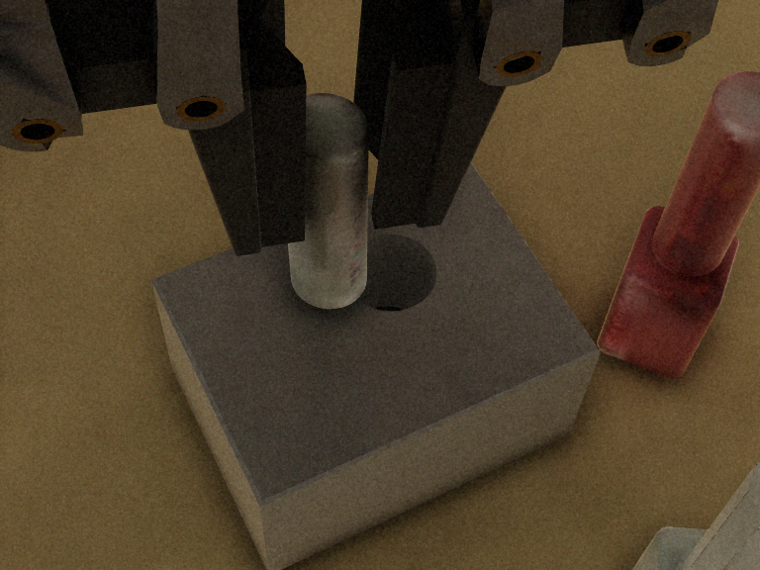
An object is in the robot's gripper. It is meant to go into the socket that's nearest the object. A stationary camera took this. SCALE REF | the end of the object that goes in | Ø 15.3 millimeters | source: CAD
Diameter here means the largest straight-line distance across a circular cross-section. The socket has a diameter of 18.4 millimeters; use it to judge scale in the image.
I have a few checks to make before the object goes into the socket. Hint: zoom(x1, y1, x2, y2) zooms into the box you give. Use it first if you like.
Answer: zoom(90, 10, 490, 410)
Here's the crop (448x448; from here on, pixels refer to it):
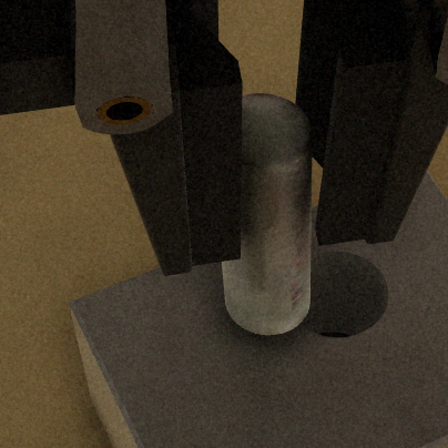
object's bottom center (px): (267, 304)
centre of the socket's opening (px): (337, 293)
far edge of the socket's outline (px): (337, 250)
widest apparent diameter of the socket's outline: 103 px
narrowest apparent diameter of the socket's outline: 85 px
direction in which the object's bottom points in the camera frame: [-0.03, 0.55, 0.83]
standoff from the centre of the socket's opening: 3 mm
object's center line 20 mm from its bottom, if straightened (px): (267, 238)
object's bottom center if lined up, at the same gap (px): (337, 284)

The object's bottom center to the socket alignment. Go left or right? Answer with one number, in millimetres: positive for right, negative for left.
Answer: 12

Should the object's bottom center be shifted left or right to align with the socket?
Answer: right

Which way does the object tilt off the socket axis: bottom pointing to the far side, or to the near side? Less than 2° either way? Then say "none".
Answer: none

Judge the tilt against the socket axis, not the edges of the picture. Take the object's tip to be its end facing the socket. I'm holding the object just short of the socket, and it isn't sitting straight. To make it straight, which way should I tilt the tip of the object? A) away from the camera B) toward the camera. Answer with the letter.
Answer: A

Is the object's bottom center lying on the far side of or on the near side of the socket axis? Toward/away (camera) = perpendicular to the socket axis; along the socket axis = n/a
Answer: near side

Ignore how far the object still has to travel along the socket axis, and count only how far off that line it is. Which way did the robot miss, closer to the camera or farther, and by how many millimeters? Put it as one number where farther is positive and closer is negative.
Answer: -5 mm
